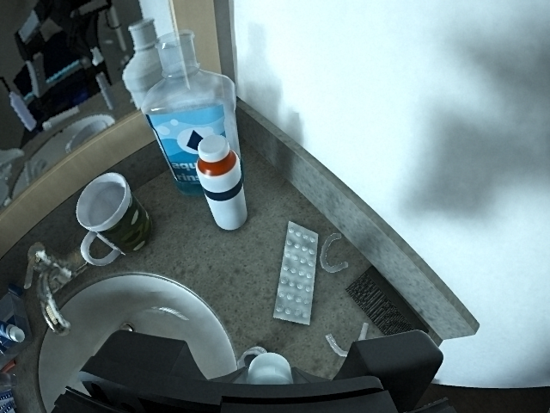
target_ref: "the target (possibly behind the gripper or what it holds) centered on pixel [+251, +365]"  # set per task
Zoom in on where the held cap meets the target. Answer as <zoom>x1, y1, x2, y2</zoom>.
<zoom>210, 293, 330, 413</zoom>
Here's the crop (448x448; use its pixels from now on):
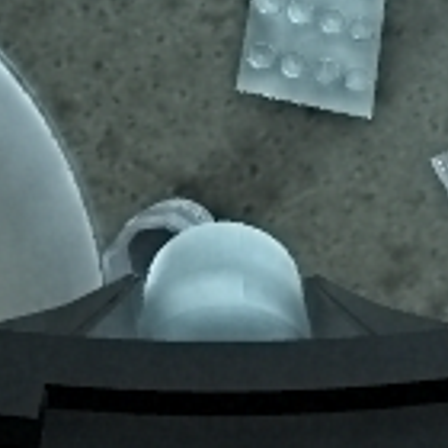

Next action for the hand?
Swing the held cap's back end 15° toward the top of the picture, pivoting on its leading end. Shift the held cap 16 mm to the left. Then slide it straight on.
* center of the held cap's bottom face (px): [223, 285]
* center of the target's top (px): [154, 269]
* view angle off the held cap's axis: 22°

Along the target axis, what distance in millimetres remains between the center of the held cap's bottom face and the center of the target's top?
Can't tell exactly when looking along the axis: about 14 to 37 mm. A look from the side would help.
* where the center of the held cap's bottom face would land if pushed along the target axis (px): [223, 269]
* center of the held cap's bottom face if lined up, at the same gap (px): [142, 284]
